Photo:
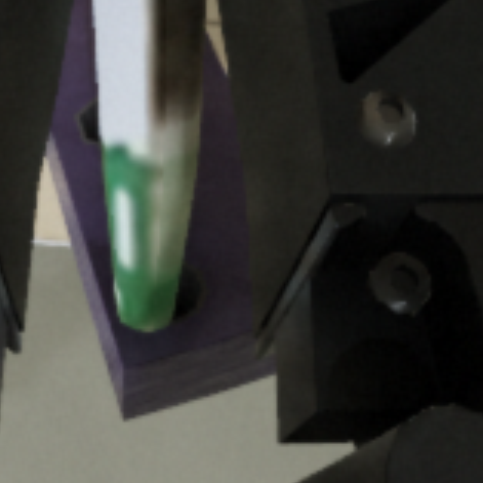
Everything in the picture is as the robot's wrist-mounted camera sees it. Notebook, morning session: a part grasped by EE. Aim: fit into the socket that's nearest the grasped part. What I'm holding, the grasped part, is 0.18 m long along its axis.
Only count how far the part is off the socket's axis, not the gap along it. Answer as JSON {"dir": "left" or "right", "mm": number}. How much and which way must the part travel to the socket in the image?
{"dir": "right", "mm": 3}
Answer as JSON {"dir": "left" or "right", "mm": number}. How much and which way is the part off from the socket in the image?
{"dir": "left", "mm": 3}
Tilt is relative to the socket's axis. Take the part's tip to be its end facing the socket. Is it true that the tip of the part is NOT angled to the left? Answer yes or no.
yes
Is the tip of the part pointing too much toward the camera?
Yes
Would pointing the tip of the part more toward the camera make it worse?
Yes
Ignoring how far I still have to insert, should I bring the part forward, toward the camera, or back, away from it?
I should bring it back.
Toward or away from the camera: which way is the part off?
Toward the camera
